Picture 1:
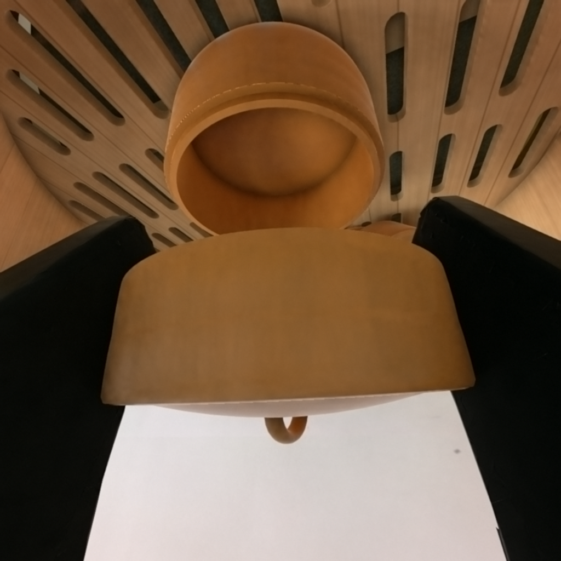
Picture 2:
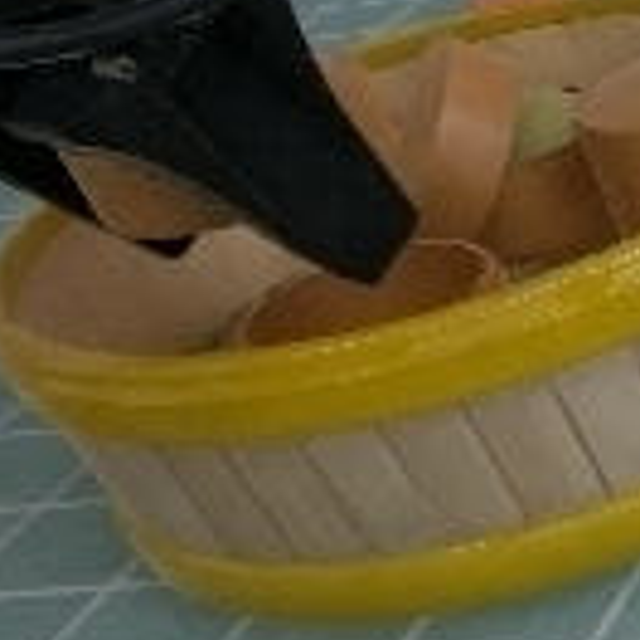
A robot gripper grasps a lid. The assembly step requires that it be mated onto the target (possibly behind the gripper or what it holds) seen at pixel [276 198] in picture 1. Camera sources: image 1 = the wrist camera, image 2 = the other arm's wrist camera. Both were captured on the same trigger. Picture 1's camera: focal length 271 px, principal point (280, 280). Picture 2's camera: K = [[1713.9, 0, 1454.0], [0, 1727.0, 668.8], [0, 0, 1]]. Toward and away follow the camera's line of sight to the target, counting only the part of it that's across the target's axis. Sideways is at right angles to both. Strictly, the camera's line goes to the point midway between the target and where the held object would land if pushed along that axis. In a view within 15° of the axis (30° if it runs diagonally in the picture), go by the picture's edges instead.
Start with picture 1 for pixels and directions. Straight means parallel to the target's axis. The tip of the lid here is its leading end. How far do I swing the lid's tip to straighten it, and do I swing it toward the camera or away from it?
2°, away from the camera

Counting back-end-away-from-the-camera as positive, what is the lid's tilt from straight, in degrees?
2 degrees

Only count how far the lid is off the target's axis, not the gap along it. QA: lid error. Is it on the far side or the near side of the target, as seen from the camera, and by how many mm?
Near side, 7.5 mm

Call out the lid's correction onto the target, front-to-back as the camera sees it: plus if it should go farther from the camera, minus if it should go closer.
+7.5 mm
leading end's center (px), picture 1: (283, 304)
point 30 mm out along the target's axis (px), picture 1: (279, 295)
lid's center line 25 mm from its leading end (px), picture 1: (289, 435)
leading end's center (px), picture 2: (255, 176)
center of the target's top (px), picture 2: (366, 298)
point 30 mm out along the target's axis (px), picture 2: (297, 182)
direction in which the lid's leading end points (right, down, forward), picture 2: [0.11, 0.77, 0.63]
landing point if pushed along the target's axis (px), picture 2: (338, 313)
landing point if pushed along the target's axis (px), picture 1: (278, 180)
